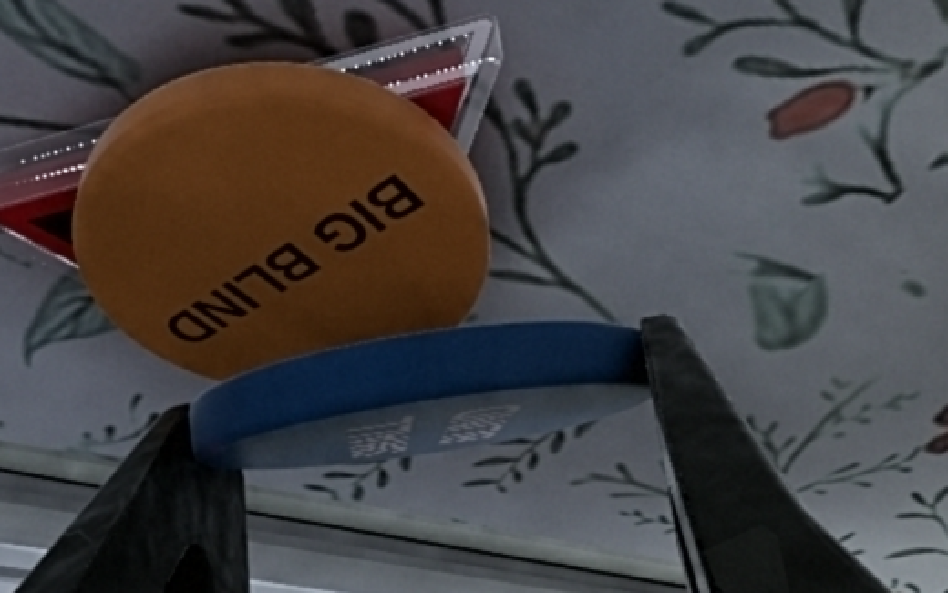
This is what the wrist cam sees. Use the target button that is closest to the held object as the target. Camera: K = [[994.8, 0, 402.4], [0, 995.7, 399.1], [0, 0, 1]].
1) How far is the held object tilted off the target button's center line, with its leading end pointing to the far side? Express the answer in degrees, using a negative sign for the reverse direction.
-28
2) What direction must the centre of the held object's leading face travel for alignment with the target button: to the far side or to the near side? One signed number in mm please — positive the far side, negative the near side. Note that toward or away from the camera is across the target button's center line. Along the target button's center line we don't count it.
1.5
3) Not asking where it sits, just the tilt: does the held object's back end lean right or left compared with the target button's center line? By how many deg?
right, 7 deg
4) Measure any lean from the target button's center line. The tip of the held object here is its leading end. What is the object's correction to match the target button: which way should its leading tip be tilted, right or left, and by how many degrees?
Right, 7 degrees
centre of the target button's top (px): [285, 267]
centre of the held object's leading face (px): [419, 379]
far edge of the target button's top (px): [295, 394]
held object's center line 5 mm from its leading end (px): [426, 425]
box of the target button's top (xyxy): [71, 93, 490, 393]
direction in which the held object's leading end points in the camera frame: [-0.14, -0.98, 0.15]
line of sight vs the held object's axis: 80 deg
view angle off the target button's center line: 45 deg
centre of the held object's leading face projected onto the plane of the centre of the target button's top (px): [412, 258]
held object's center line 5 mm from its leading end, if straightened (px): [422, 417]
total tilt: 29 deg
